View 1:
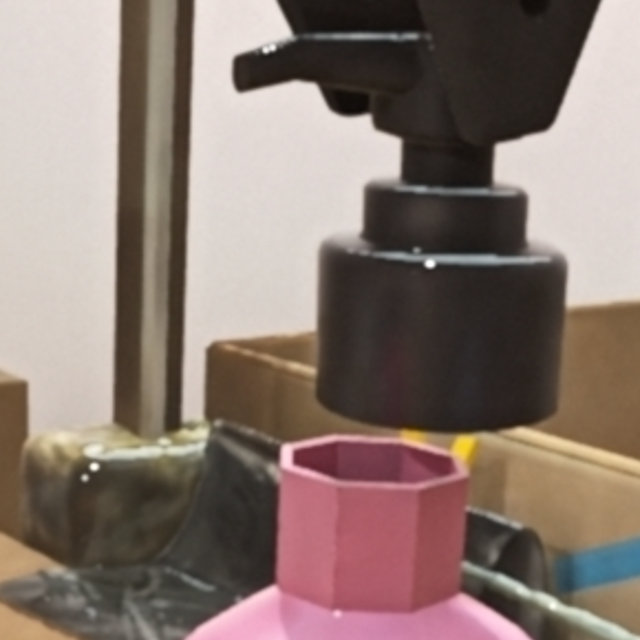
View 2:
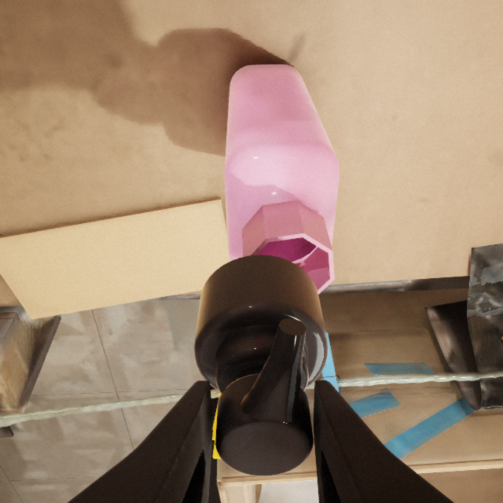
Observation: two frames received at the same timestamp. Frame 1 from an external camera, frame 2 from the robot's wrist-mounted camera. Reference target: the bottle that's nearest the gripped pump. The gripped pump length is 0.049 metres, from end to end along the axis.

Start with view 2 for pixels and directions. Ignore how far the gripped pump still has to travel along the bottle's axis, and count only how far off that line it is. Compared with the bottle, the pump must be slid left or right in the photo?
Right
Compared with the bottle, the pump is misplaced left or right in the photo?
Left
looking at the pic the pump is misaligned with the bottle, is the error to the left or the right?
to the left
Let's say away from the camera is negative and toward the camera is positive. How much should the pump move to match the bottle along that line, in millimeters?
+2 mm
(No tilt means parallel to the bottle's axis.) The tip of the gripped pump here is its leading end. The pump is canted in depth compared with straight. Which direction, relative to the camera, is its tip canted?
Away from the camera
